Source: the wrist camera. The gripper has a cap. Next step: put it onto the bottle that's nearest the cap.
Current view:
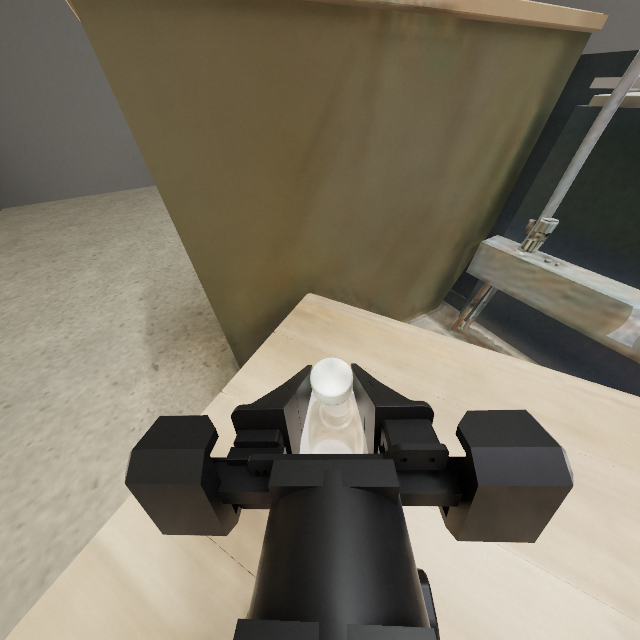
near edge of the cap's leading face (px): (331, 406)

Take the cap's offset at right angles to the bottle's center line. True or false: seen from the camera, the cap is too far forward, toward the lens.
False

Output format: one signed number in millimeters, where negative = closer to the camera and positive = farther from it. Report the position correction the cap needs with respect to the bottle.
-6.3
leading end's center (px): (332, 386)
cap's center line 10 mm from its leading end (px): (331, 381)
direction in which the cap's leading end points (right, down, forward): [0.08, 0.64, 0.76]

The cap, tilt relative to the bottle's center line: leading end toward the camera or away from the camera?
away
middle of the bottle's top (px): (336, 401)

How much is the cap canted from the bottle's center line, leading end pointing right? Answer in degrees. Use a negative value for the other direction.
3

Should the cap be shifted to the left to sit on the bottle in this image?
No

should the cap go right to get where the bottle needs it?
yes
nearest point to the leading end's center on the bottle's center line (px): (337, 394)
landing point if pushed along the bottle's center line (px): (332, 394)
